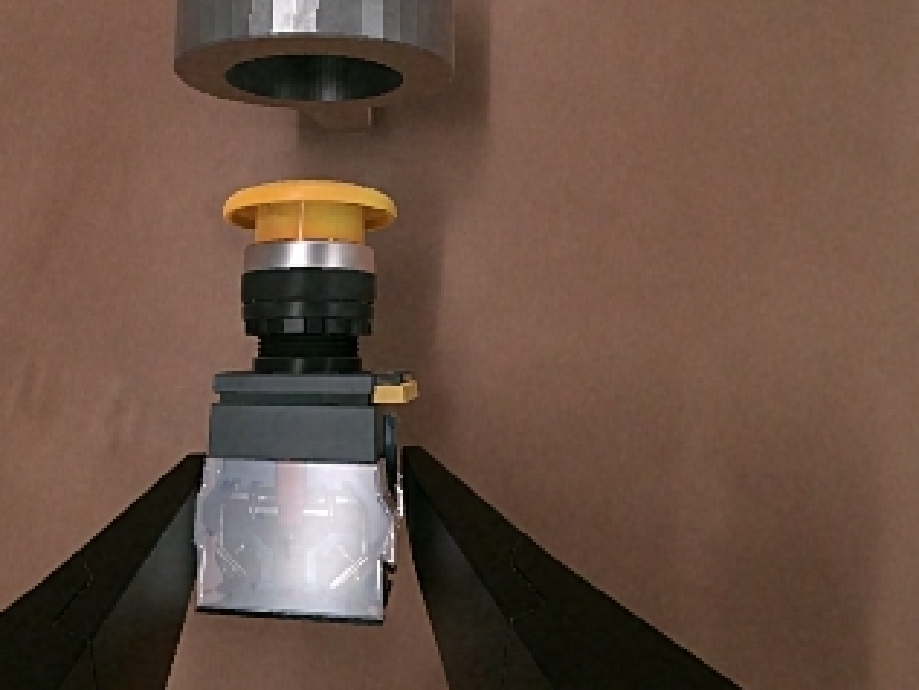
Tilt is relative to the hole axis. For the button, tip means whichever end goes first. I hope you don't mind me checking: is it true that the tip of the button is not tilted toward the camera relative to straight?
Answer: Yes

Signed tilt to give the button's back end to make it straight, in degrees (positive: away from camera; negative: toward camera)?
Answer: +10°

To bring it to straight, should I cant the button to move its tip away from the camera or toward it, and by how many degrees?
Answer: Tip toward the camera, 10°
